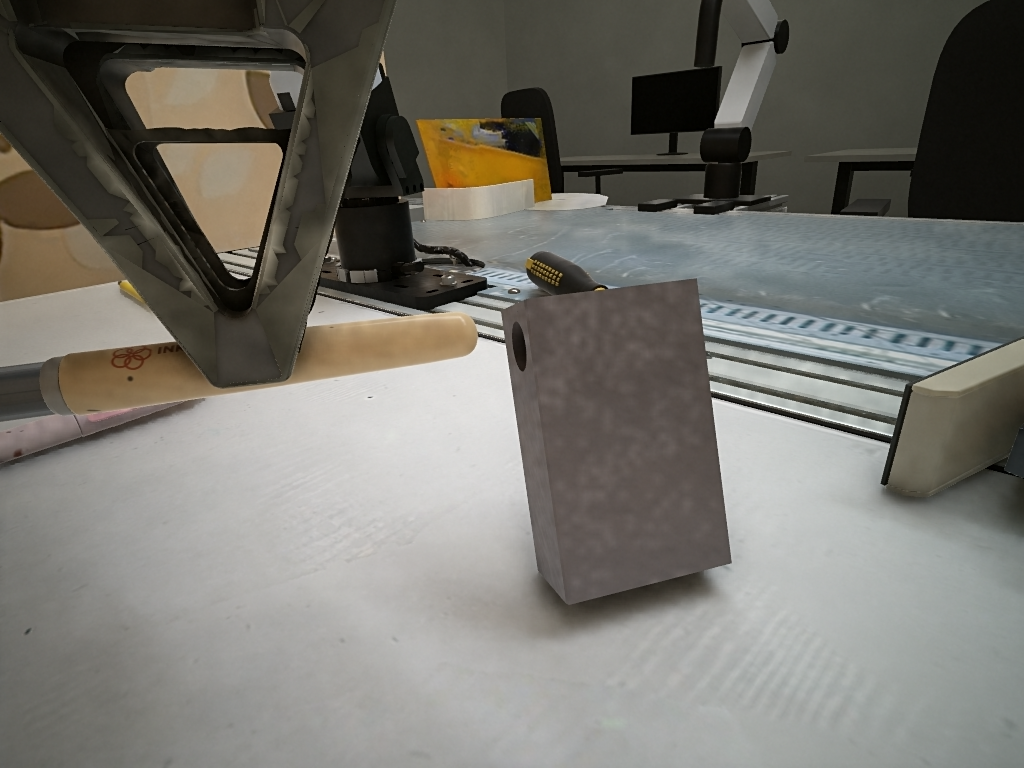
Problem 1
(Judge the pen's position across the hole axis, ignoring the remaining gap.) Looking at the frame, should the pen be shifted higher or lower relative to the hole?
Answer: Lower
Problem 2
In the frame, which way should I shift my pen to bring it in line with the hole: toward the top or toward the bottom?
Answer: bottom
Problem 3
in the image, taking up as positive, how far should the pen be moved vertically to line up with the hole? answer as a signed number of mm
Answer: -4.7 mm
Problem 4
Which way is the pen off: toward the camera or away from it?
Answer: Toward the camera, 7.4 mm.
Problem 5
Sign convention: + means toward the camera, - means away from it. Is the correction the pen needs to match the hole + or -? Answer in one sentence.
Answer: The correction is -.
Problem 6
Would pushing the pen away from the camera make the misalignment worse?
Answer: No
